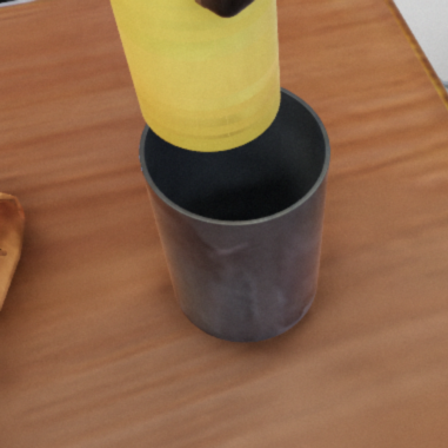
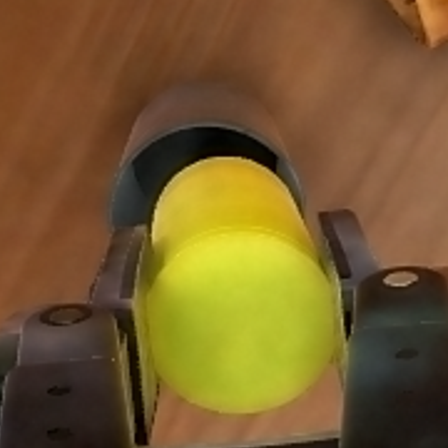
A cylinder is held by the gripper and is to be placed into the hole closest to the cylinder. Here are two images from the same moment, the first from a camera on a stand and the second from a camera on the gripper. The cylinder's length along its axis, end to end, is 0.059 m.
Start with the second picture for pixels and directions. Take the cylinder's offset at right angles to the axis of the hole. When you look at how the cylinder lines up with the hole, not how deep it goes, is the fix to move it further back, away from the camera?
Yes
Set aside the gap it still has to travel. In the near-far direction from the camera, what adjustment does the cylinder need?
Move it farther from the camera.
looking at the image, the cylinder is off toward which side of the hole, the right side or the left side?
the right side
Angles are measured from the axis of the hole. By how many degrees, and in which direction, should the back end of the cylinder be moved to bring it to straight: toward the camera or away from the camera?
1.8°, away from the camera
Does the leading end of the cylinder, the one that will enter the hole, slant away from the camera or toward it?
away
